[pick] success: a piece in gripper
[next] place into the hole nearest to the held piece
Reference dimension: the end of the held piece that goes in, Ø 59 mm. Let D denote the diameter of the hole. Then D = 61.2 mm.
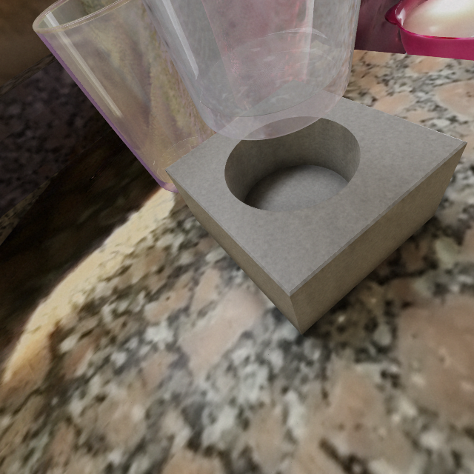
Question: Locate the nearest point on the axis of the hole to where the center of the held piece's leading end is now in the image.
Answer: (277, 91)
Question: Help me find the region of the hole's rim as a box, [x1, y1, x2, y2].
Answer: [224, 116, 360, 211]
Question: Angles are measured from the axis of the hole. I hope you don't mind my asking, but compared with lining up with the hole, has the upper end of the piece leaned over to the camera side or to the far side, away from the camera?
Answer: Camera side
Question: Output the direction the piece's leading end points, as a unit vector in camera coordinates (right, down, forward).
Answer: [0.26, 0.50, 0.82]
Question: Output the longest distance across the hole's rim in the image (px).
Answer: 138 px
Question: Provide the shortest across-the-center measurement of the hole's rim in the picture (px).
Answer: 91 px
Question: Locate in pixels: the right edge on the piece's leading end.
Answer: (346, 70)
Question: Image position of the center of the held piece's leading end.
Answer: (270, 91)
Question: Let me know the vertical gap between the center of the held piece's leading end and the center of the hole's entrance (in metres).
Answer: 0.0326 m
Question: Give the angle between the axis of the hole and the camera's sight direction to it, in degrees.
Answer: 49°
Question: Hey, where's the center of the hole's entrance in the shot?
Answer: (288, 158)
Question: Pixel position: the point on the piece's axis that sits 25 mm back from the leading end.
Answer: (257, 14)
